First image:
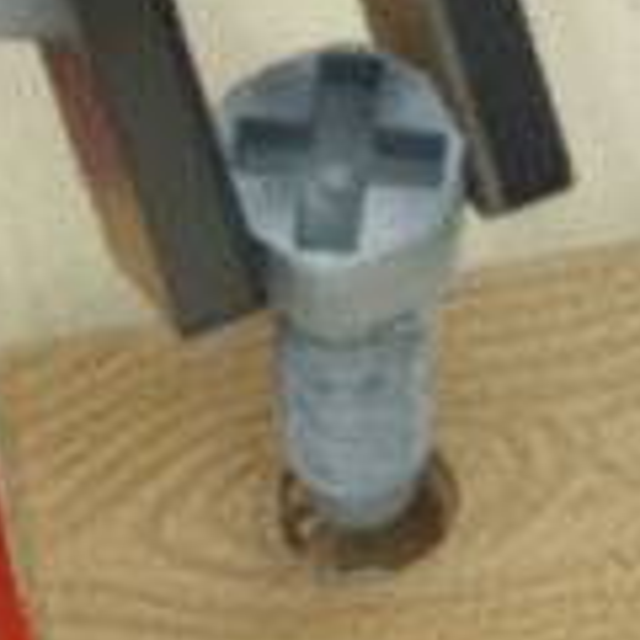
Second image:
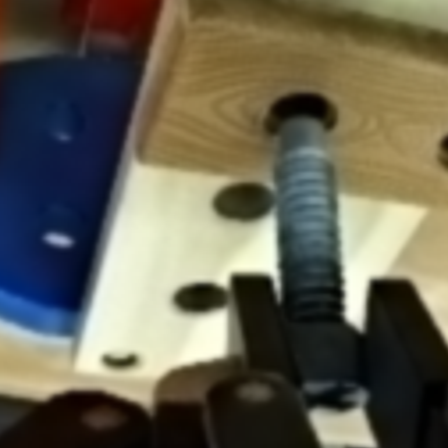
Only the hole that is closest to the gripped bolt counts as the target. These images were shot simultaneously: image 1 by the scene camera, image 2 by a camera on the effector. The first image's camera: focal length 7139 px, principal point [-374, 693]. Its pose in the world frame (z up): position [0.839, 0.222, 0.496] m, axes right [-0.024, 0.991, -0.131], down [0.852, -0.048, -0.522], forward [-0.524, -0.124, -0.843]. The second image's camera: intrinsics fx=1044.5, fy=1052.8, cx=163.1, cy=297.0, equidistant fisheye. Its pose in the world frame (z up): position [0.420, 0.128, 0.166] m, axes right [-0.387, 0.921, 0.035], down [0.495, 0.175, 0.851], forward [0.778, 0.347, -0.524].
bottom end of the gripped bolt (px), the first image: [360, 483]
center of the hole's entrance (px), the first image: [364, 499]
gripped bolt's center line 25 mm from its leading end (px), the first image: [350, 332]
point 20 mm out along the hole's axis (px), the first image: [352, 351]
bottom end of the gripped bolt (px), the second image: [300, 127]
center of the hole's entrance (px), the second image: [300, 118]
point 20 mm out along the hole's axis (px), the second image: [313, 206]
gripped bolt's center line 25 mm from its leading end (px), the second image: [309, 249]
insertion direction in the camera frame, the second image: [-0.04, -0.85, 0.52]
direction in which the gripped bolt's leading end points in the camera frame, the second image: [0.01, -0.91, 0.42]
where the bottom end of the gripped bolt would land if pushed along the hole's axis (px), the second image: [299, 118]
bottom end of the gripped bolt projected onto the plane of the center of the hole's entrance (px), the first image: [362, 498]
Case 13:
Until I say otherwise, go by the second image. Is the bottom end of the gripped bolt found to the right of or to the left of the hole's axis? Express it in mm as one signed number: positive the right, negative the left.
-0.1
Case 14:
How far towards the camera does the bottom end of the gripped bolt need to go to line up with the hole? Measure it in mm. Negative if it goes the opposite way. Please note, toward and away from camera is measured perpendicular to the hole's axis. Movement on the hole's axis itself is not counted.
-0.1
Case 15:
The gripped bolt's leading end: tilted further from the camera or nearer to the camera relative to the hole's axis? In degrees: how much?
nearer, 6°
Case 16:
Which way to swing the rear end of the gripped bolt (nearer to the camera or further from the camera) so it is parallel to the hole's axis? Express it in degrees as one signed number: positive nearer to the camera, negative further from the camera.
6
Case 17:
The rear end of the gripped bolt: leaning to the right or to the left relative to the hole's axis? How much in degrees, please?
left, 4°
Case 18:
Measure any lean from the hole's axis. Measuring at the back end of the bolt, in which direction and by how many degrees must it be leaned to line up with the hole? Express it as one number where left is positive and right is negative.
-4°
